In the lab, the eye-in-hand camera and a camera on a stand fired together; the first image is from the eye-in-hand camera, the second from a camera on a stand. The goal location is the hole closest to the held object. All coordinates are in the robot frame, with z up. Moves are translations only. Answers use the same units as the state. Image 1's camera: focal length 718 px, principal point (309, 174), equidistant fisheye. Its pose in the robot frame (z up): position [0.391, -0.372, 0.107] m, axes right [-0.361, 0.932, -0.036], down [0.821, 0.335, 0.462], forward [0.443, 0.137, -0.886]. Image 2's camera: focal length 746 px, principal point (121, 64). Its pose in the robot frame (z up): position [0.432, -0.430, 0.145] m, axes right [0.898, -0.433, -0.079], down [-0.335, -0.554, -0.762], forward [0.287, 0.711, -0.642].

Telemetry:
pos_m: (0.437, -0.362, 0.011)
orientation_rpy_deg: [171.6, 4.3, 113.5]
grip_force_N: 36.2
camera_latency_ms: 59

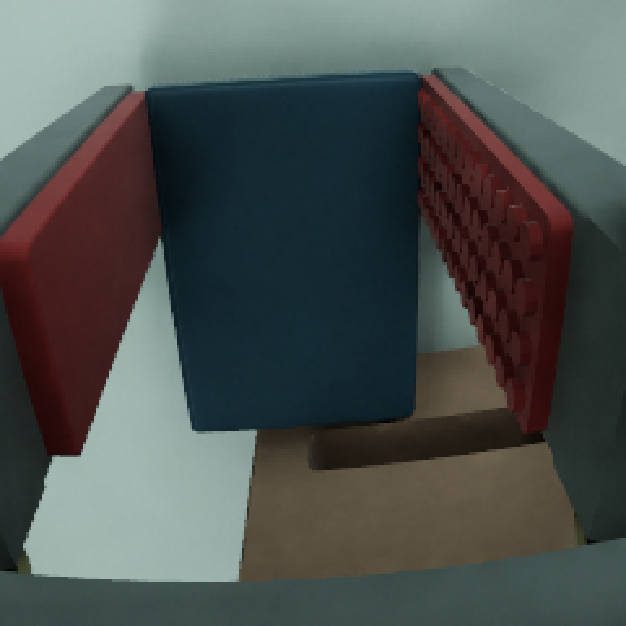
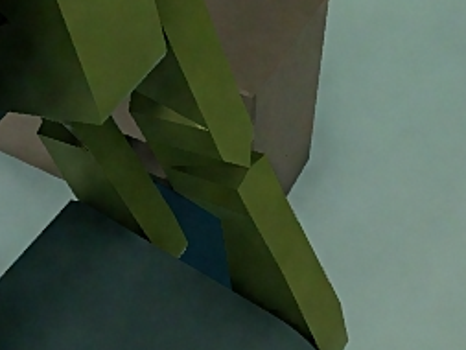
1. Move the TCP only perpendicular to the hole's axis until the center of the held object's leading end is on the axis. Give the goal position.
(0.425, -0.343, 0.016)
